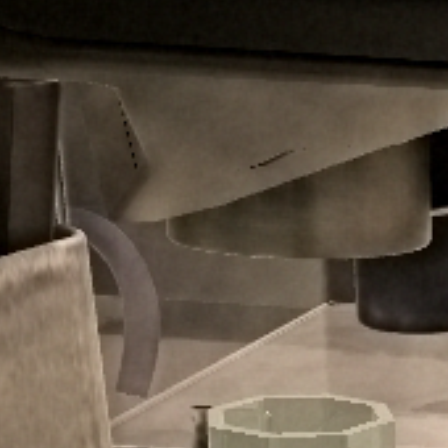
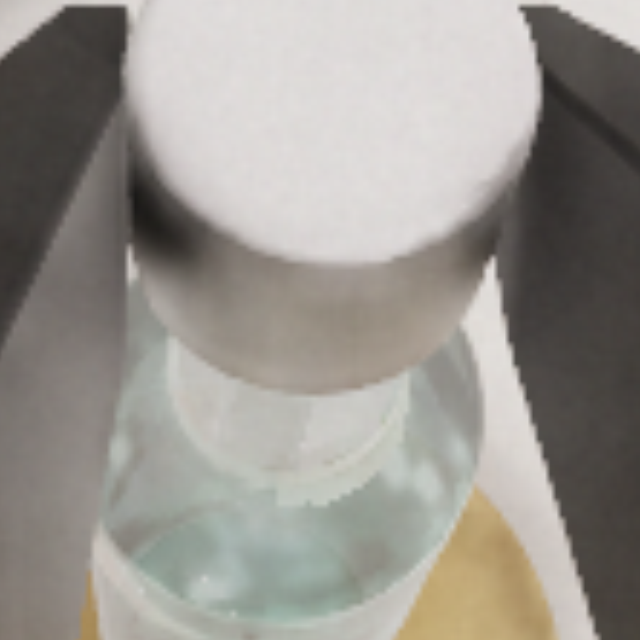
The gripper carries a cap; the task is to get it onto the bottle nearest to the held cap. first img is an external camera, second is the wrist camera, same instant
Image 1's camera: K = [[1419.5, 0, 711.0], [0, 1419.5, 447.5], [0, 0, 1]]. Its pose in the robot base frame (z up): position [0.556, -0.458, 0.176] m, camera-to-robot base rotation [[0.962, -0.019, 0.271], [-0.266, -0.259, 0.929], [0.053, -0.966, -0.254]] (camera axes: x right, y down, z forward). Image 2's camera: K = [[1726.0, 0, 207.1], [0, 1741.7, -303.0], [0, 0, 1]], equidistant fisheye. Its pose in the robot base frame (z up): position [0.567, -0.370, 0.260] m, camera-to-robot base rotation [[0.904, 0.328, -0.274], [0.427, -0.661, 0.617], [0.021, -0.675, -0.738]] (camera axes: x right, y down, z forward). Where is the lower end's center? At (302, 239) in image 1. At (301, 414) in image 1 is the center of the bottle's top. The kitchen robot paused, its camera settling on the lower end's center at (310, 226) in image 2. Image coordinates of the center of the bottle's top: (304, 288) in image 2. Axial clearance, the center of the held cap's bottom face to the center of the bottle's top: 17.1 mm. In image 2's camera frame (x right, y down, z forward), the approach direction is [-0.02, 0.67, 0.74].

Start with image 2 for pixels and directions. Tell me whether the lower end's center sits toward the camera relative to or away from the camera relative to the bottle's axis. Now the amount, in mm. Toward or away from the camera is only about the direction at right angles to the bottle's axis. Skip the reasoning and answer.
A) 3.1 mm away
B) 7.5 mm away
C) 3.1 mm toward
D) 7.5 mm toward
C
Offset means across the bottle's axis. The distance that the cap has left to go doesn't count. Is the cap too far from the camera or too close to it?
Too close to the camera, by 3.1 mm.
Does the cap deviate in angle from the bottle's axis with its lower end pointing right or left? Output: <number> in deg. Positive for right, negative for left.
0
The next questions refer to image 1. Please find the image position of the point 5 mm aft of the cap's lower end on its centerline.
(300, 184)
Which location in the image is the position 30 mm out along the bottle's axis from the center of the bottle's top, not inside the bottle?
(294, 91)
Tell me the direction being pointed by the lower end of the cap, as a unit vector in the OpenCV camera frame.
[-0.06, 0.96, 0.28]
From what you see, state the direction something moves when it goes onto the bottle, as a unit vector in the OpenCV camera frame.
[-0.05, 0.97, 0.25]
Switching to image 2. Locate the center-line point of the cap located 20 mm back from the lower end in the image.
(333, 75)
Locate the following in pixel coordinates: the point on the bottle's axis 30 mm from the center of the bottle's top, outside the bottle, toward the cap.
(340, 85)
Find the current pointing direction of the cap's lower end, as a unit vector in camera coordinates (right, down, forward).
[-0.01, 0.66, 0.75]
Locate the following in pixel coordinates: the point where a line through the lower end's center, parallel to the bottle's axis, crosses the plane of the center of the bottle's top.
(293, 325)
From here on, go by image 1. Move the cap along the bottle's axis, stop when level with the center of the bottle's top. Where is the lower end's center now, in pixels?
(305, 422)
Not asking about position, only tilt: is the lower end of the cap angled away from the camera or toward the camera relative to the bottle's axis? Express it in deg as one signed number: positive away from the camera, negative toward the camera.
1
